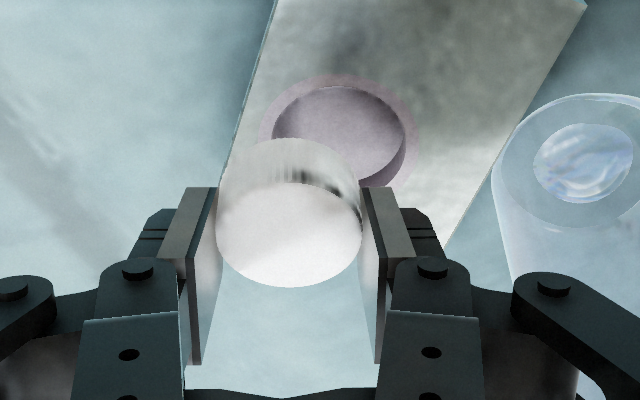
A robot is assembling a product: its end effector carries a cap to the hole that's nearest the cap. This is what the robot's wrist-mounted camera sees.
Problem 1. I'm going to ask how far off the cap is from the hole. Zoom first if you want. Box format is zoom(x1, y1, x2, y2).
zoom(120, 0, 460, 340)
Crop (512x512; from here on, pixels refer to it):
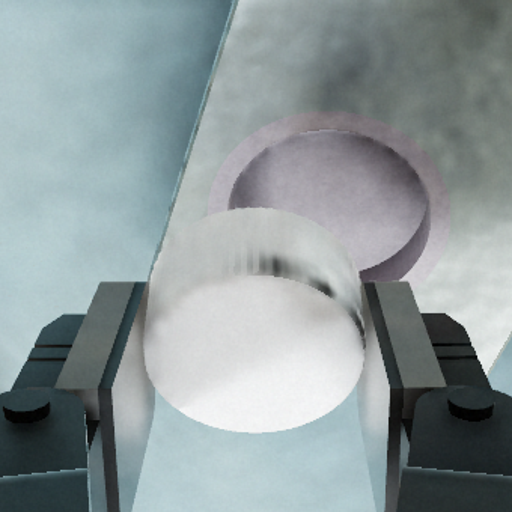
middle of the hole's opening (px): [328, 221]
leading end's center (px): [255, 287]
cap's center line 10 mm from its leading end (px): [255, 332]
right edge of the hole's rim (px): [430, 230]
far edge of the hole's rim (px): [320, 303]
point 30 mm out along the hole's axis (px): [324, 323]
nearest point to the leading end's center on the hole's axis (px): [324, 324]
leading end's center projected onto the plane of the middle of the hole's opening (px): [269, 187]
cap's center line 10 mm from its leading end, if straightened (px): [250, 327]
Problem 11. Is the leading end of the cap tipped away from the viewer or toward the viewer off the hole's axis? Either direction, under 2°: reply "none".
toward
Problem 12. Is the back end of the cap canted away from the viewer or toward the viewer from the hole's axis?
away
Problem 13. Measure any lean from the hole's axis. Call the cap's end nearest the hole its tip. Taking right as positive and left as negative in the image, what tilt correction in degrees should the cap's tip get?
4°
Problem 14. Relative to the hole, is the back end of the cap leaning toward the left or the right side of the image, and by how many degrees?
Toward the right side, 4 degrees
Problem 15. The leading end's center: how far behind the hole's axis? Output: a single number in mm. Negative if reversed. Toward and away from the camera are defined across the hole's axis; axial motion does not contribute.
-6
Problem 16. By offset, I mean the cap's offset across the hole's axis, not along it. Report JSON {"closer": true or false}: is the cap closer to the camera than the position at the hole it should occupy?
{"closer": true}
